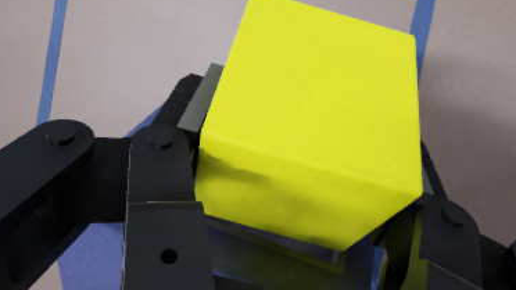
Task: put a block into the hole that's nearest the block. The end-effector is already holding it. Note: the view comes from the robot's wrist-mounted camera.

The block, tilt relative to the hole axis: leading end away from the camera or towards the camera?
away

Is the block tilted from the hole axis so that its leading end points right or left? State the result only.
left

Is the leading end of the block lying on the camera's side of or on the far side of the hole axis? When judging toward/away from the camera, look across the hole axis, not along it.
camera's side

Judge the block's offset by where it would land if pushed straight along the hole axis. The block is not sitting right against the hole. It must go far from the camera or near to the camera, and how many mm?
Far from the camera, by 5.5 mm.

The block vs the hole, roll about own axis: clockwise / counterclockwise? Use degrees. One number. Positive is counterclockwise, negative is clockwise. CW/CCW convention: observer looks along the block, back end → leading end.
+11

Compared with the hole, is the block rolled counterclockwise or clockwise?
counterclockwise

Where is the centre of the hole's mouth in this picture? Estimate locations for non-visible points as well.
(277, 179)

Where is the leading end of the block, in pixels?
(282, 161)

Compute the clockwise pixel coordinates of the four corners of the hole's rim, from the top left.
(237, 122), (358, 157), (336, 265), (174, 206)

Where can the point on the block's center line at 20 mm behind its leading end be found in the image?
(296, 133)

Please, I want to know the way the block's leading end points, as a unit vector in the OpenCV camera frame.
[-0.18, 0.58, 0.79]

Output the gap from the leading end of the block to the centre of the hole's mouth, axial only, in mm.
13.2

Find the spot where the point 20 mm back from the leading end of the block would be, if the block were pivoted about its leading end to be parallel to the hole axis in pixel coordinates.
(290, 113)

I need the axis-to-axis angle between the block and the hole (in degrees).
25
